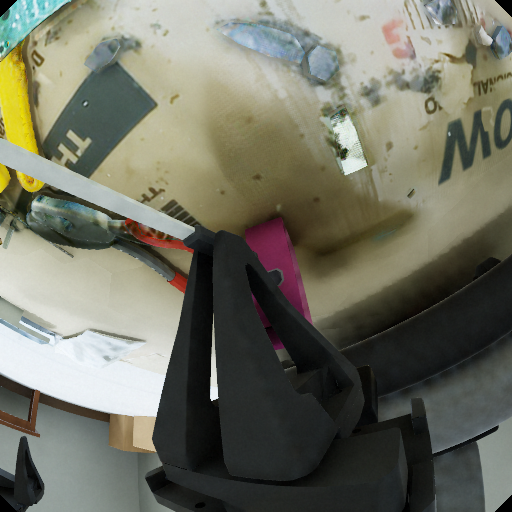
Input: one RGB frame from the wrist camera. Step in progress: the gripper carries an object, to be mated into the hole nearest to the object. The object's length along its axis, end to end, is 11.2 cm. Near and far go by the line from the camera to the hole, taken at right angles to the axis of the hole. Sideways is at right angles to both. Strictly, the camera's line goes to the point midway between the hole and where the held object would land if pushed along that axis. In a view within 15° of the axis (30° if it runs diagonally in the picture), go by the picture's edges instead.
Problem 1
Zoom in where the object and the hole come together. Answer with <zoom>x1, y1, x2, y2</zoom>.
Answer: <zoom>220, 220, 320, 320</zoom>
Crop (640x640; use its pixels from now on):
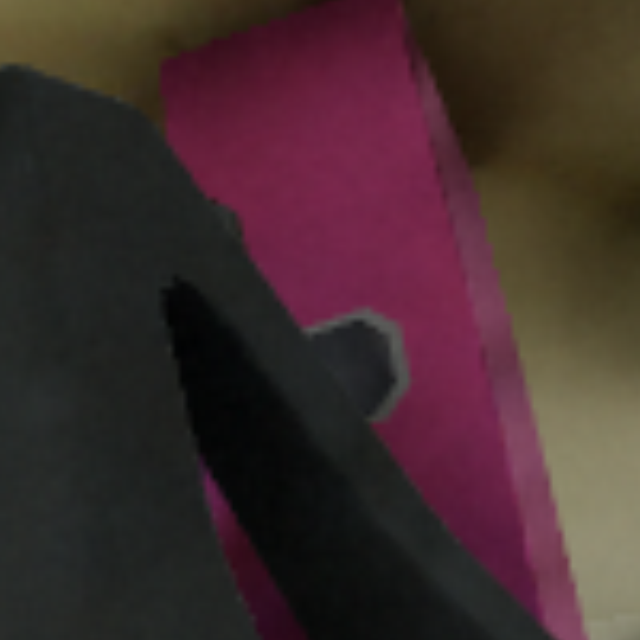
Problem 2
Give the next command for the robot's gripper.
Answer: Tilt the object's back end 20 deg to the right and 11 deg further from the camera, pivoting on its leading end. Shift the object 3 mm to the right and 1 mm further from the camera. Then slide it straight in.
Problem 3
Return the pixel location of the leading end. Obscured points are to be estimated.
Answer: (203, 264)
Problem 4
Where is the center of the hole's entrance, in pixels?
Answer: (319, 379)
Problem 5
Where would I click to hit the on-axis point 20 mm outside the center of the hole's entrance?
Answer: (230, 234)
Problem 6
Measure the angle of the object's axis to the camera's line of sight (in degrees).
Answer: 39 deg
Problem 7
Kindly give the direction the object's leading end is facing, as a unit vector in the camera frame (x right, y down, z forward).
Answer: [0.57, 0.26, 0.78]
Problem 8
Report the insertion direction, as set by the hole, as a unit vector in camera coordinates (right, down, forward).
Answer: [0.37, 0.60, 0.71]
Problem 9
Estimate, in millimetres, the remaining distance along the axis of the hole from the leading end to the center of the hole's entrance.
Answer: 20 mm
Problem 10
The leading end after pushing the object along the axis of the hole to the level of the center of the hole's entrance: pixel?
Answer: (297, 409)
